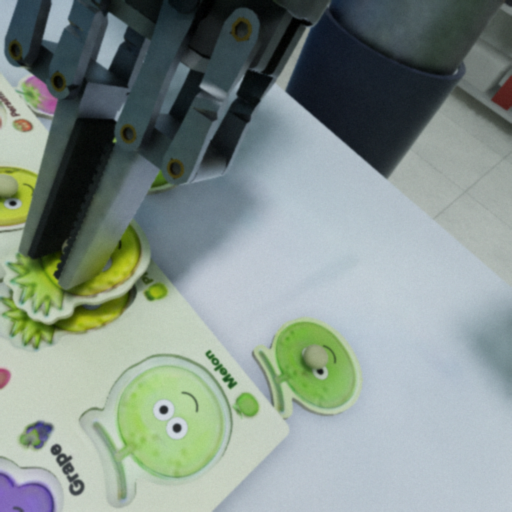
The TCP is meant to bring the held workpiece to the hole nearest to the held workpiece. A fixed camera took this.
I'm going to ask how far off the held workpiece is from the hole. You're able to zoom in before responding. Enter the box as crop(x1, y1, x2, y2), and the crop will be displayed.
crop(0, 190, 290, 480)
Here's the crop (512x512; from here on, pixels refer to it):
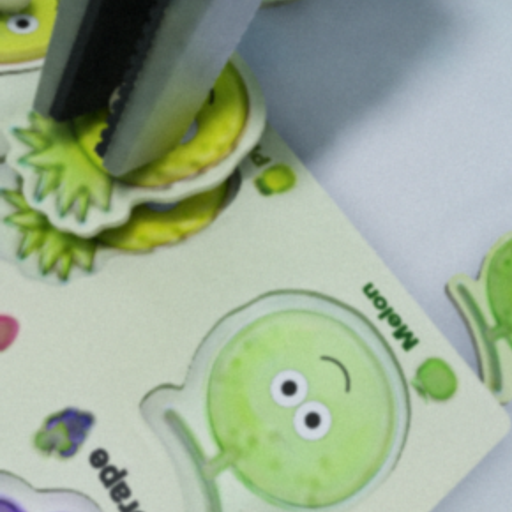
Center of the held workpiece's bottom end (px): [141, 127]
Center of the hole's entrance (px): [116, 179]
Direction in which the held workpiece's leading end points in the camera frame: [-0.20, 0.46, 0.86]
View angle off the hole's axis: 33 degrees
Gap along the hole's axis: 14.3 mm
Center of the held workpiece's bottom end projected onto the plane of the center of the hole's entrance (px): [141, 158]
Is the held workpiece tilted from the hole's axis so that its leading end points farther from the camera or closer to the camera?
Farther
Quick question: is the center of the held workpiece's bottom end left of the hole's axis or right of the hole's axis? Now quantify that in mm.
6.3 mm right
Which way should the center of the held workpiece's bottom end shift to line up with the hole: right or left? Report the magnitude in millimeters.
6.3 mm left
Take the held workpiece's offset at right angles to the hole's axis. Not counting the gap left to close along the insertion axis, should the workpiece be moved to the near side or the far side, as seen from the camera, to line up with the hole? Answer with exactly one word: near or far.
near
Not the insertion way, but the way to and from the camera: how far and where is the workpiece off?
6.5 mm too far from the camera
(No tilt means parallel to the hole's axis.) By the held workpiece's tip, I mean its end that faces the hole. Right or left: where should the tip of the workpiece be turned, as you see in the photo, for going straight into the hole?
left
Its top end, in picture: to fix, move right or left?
right
